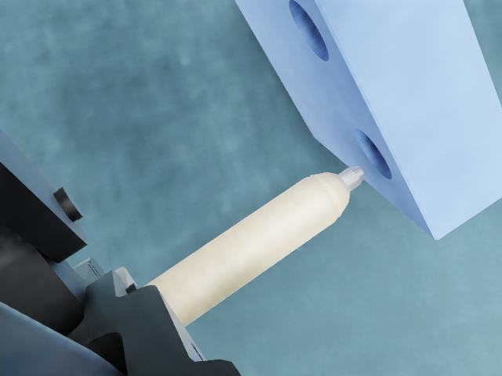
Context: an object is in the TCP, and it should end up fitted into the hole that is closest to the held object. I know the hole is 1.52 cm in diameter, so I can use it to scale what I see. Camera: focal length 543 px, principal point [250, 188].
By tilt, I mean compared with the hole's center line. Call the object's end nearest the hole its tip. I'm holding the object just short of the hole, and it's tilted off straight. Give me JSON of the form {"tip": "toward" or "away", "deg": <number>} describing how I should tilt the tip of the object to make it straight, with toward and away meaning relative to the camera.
{"tip": "toward", "deg": 11}

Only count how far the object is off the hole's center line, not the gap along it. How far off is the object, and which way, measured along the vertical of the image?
1.9 mm toward the bottom

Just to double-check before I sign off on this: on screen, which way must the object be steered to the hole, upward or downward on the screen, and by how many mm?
Upward, 1.9 mm

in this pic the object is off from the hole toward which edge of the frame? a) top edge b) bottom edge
b
